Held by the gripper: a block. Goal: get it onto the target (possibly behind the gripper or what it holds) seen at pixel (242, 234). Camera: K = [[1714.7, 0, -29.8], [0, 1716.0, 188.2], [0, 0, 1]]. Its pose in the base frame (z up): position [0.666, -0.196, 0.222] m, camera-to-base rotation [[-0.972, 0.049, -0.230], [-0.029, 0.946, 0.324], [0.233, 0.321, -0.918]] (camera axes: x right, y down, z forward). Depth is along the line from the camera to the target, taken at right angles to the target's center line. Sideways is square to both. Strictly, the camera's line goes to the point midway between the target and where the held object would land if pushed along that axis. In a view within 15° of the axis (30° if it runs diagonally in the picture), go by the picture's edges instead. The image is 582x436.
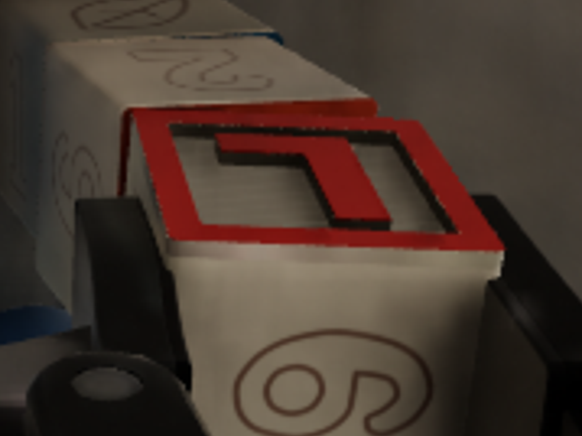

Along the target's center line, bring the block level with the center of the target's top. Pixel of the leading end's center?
(234, 221)
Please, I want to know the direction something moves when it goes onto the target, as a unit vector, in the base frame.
[0.00, 0.00, -1.00]
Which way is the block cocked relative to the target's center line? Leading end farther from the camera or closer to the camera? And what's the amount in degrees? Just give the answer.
farther, 5°
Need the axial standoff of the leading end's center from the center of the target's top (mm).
6.6 mm
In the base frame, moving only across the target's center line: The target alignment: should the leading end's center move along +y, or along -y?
+y
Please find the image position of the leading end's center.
(258, 242)
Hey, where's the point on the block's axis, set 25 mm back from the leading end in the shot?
(303, 366)
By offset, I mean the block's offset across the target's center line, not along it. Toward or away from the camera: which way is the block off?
Toward the camera
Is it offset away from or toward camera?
Toward
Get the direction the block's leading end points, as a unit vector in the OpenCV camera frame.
[-0.01, -0.42, 0.91]
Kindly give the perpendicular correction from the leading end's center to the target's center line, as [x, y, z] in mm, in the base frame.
[-1.1, 1.6, 0.0]
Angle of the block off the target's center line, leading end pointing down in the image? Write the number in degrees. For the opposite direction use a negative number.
-13
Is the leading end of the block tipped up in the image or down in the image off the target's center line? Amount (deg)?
up, 13°
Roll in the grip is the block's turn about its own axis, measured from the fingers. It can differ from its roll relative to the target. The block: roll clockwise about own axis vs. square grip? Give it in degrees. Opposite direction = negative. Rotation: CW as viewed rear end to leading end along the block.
3
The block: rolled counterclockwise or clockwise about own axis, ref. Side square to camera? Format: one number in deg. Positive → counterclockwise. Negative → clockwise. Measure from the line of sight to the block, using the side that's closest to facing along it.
-24
